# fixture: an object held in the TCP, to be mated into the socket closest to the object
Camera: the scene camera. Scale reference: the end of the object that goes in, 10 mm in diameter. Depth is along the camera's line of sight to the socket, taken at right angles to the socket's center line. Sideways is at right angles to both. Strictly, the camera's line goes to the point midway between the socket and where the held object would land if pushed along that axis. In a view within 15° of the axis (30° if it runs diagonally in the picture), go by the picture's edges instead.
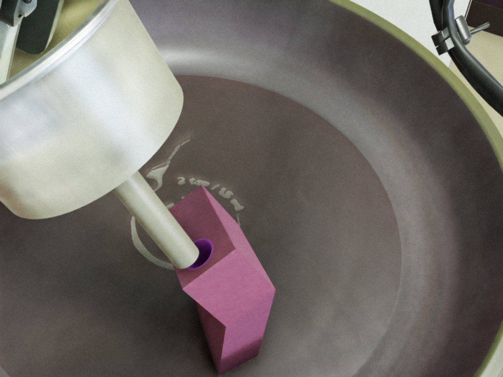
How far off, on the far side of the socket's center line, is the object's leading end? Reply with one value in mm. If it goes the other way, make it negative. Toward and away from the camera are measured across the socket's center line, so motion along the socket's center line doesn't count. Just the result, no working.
-2.4
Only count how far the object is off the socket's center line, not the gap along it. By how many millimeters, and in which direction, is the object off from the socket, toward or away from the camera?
2.4 mm toward the camera
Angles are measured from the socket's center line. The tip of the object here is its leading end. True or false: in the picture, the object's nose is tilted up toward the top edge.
False
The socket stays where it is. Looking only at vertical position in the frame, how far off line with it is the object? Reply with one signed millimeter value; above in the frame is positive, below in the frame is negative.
-3.5 mm
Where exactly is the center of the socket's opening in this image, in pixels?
[197, 253]
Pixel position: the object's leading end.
[186, 257]
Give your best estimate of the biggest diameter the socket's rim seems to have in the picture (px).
33
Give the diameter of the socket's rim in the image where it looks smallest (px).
21
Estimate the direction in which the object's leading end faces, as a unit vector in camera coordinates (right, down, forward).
[0.42, 0.68, 0.61]
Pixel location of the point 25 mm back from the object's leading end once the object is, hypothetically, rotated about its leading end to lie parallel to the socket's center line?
[143, 217]
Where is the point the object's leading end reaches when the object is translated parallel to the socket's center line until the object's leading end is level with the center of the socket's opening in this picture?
[194, 264]
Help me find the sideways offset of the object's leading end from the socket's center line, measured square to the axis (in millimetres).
4.3
